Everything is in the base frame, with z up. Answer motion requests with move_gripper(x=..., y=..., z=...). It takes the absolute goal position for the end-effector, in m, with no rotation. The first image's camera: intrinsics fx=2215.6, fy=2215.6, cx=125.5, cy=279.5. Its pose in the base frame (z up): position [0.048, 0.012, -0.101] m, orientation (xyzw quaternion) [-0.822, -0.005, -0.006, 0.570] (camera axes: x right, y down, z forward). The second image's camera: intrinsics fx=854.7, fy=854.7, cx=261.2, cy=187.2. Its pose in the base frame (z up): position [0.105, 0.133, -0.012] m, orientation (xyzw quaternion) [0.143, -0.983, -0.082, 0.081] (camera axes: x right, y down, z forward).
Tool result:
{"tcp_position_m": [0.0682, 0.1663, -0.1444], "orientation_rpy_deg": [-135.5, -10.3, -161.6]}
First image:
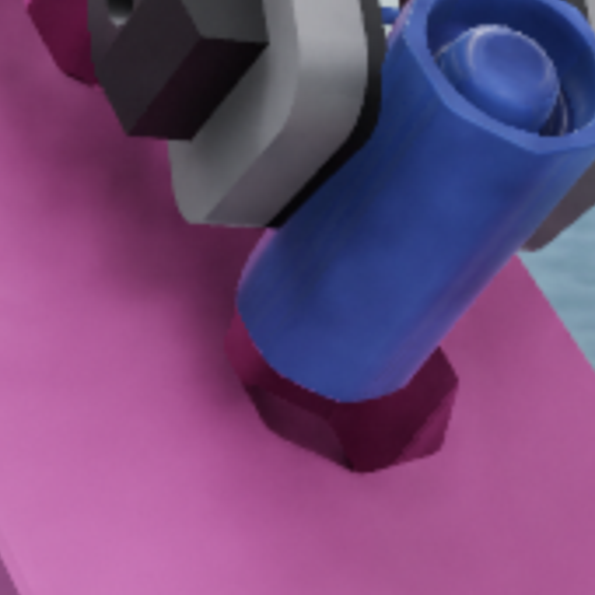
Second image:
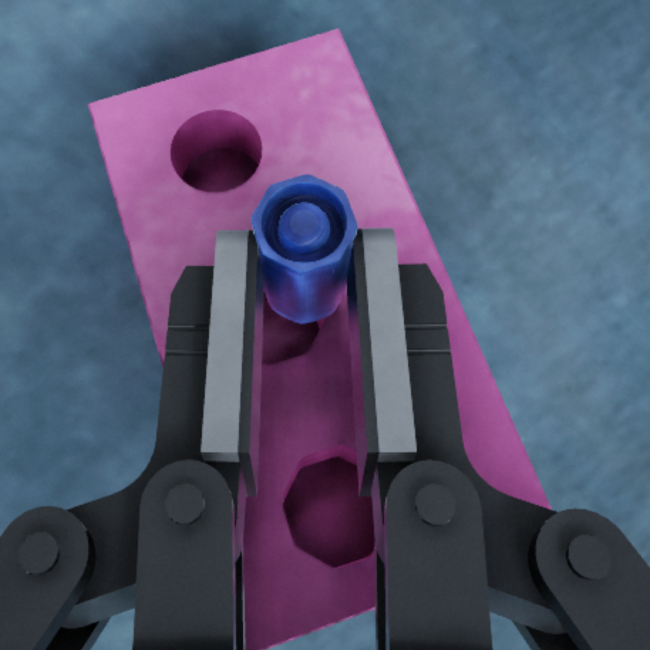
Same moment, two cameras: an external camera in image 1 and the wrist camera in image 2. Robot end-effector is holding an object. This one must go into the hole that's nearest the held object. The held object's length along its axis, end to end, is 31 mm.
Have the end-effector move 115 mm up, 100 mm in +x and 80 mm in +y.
move_gripper(x=0.1682, y=0.2463, z=-0.0294)
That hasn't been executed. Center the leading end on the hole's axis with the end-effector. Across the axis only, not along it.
move_gripper(x=0.0735, y=0.1704, z=-0.1439)
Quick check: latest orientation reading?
[-135.5, -10.3, -161.6]
